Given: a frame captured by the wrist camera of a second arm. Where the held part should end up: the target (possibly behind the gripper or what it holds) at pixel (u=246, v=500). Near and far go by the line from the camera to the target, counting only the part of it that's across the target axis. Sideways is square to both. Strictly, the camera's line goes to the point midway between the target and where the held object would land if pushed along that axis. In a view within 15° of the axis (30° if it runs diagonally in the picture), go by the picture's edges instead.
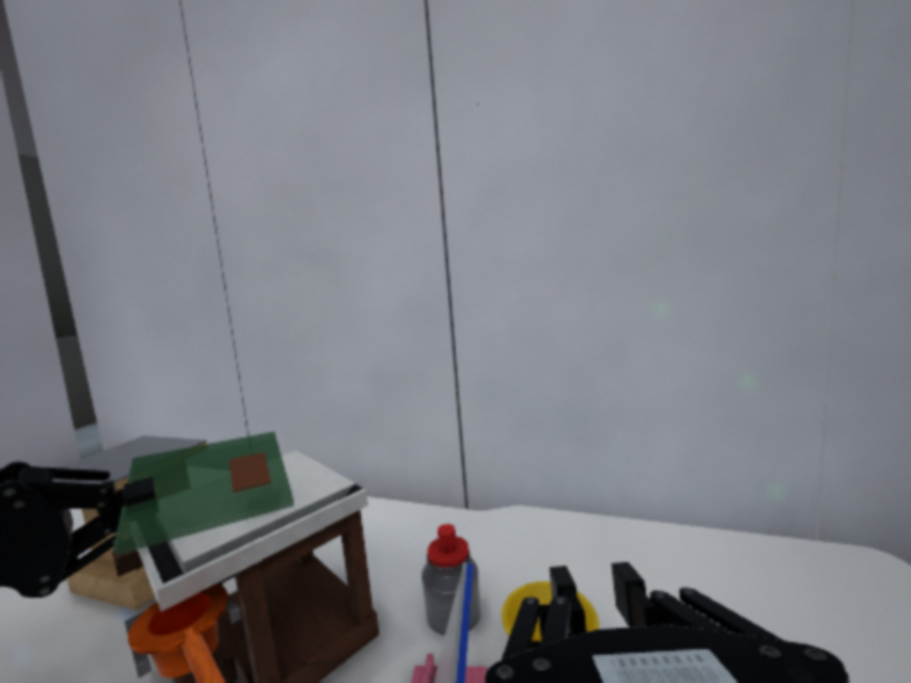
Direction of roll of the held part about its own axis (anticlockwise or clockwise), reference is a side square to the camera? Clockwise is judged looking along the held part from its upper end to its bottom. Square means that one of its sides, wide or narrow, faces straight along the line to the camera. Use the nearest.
Clockwise
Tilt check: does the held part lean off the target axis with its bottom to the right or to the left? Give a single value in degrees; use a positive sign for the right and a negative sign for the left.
-2.5
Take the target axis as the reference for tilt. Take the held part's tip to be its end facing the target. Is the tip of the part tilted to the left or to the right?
The tip is tilted to the left.
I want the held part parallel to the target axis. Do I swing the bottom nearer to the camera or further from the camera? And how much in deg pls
15.9° nearer
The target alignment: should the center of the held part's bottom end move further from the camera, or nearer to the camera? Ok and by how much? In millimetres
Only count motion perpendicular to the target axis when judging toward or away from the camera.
Unclear from this view: probably between 6.0 mm further and 21.0 mm further. I'd look again from closer, or from another side.
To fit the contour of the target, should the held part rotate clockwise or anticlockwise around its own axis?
Anticlockwise
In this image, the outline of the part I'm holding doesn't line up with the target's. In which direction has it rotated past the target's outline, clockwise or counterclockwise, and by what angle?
Clockwise, 14.8°.
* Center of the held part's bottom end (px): [211, 484]
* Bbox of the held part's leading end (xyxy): [115, 437, 294, 555]
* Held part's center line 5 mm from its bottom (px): [210, 479]
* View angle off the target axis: 65.6°
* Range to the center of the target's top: 41.0 cm
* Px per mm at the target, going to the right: 1.4
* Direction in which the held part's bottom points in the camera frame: [-0.10, 0.93, 0.36]
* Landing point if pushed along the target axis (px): [217, 518]
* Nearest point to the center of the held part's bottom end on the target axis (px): [241, 468]
